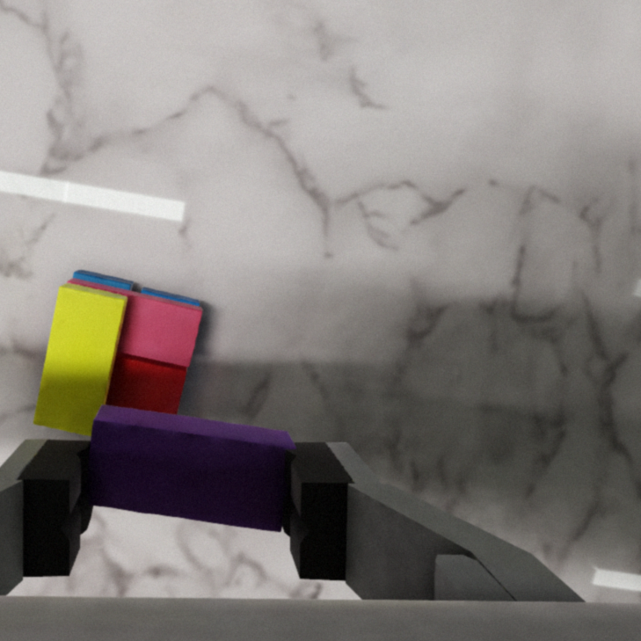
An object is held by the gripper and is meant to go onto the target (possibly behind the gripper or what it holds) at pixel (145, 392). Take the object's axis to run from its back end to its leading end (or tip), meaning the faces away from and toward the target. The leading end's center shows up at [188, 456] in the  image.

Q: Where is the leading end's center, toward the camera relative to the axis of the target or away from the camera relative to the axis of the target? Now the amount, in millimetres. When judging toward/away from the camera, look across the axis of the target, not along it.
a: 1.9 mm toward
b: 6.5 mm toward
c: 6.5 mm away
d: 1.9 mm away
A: a

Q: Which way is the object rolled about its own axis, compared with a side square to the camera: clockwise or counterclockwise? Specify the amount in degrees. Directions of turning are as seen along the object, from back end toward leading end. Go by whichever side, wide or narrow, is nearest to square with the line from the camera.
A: Clockwise, 8.1°

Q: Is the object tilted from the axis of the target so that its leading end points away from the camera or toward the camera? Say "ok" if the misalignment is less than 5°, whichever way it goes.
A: ok

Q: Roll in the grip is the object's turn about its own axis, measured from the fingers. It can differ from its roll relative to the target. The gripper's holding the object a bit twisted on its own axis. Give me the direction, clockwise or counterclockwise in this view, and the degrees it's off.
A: Clockwise, 8.1°

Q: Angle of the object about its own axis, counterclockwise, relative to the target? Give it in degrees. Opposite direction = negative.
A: 4.3

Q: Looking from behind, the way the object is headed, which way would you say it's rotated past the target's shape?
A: Counterclockwise.
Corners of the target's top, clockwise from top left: [115, 355], [187, 371], [174, 429], [102, 414]
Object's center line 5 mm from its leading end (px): [188, 471]
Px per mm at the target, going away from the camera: 3.0
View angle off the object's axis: 33.7°
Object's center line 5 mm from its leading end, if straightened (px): [188, 471]
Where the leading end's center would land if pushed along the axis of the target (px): [188, 391]
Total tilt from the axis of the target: 0.6°
